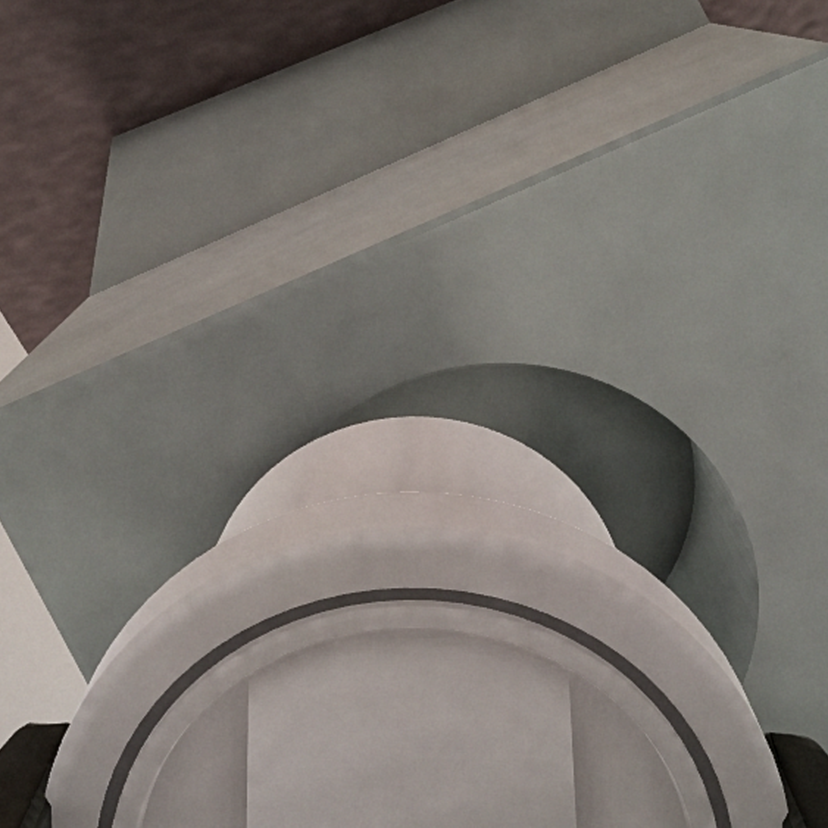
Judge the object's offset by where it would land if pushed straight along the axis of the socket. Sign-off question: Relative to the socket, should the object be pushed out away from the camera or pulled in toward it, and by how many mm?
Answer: Out away from the camera, 8.2 mm
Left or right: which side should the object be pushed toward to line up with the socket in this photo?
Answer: right
